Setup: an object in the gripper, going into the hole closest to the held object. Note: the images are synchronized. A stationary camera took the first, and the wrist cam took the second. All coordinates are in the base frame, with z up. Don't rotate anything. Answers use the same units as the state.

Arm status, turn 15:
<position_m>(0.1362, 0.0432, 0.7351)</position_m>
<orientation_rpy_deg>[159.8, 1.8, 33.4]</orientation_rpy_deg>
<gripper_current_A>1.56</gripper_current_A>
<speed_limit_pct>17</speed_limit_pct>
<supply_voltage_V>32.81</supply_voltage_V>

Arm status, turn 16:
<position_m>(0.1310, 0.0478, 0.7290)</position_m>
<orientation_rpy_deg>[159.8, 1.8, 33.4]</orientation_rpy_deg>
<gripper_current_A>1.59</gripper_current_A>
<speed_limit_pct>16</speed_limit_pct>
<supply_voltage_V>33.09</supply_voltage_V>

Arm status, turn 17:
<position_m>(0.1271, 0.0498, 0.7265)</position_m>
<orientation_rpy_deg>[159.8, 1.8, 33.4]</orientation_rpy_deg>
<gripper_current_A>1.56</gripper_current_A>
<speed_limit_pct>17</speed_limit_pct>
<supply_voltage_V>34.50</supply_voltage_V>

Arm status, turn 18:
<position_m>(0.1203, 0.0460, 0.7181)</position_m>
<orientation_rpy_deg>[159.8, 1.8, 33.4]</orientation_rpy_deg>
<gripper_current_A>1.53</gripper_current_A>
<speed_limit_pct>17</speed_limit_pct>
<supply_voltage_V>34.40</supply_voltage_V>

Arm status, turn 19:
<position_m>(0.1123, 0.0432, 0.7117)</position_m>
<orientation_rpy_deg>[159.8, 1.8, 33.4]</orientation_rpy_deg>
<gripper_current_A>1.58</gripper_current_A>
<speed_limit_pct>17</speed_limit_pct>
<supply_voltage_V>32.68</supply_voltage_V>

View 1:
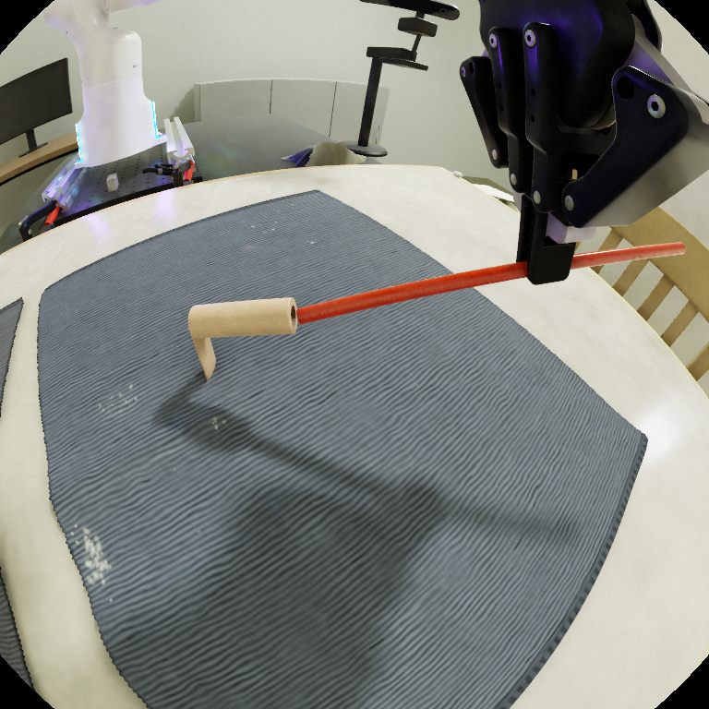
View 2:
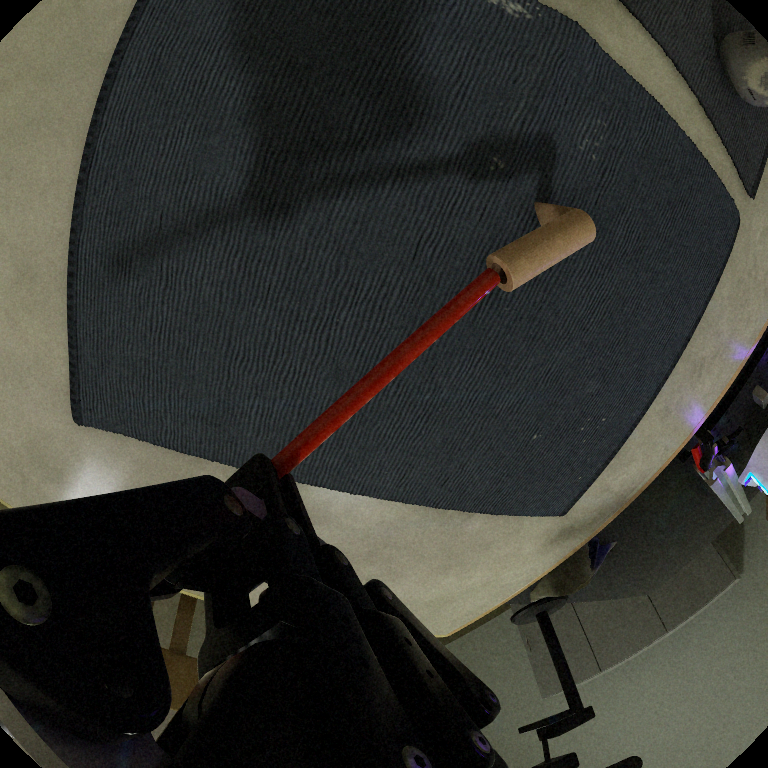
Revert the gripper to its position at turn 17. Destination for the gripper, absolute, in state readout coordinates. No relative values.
(0.1271, 0.0498, 0.7265)
